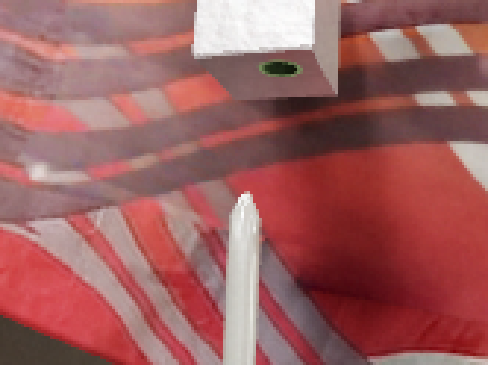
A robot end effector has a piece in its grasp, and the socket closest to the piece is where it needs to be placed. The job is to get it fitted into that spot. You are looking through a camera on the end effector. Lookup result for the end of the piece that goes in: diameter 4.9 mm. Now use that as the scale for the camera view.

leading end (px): (246, 193)
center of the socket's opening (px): (280, 68)
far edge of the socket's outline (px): (279, 75)
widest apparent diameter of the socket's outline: 36 px
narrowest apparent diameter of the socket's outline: 13 px
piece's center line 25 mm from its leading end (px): (239, 356)
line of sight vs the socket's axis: 67°
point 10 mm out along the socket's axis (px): (277, 124)
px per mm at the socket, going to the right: 6.1
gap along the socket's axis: 22.7 mm
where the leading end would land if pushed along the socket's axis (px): (253, 58)
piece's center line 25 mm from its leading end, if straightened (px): (238, 356)
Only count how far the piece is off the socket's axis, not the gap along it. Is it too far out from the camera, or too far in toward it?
Too far in toward the camera, 3.7 mm.
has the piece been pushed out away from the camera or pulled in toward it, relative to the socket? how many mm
pulled in toward the camera, 3.7 mm
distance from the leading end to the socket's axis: 5.7 mm
